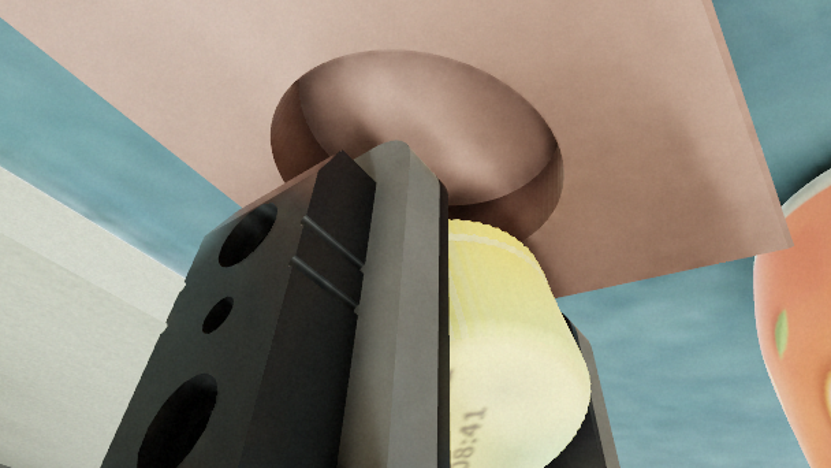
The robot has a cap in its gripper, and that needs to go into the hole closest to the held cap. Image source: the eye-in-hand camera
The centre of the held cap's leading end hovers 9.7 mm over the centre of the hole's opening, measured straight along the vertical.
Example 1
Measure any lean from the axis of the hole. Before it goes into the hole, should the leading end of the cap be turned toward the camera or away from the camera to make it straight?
toward

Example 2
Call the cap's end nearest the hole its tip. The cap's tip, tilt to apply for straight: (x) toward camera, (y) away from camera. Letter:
x

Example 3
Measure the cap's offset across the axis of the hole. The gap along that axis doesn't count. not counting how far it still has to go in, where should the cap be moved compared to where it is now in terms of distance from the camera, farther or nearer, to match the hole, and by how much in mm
nearer, 14.8 mm

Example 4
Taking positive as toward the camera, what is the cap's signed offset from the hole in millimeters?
-14.8 mm

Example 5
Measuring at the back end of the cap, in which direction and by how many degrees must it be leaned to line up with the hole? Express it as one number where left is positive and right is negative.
+17°

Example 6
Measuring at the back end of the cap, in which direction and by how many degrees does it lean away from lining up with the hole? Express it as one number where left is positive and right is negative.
-17°

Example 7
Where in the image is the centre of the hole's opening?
(416, 174)

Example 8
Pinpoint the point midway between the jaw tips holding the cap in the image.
(442, 317)

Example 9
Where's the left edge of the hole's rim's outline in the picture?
(270, 144)

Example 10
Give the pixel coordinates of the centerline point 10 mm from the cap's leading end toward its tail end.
(444, 383)

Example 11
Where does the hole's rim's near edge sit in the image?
(436, 54)

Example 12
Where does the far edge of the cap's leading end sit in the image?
(419, 394)

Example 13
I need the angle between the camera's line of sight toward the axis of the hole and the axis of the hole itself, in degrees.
48°

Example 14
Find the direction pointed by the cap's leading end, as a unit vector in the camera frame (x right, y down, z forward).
[-0.24, -0.53, 0.82]

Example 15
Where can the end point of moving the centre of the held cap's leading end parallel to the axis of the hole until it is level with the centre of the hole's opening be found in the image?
(440, 253)
